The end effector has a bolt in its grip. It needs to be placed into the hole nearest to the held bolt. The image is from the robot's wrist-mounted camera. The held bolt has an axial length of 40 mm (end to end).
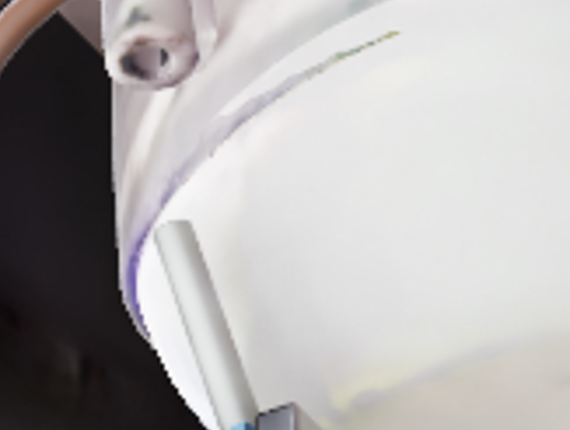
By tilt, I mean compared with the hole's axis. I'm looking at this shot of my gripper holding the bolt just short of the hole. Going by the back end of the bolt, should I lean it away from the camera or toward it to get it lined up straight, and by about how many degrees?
Toward the camera, 16.6°

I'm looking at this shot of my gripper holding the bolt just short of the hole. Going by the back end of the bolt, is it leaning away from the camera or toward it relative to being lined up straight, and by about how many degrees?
Away from the camera, 16.6°

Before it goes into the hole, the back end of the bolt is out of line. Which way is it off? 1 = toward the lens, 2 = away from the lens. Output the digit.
2

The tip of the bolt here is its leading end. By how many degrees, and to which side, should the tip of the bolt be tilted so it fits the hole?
14.0° to the right
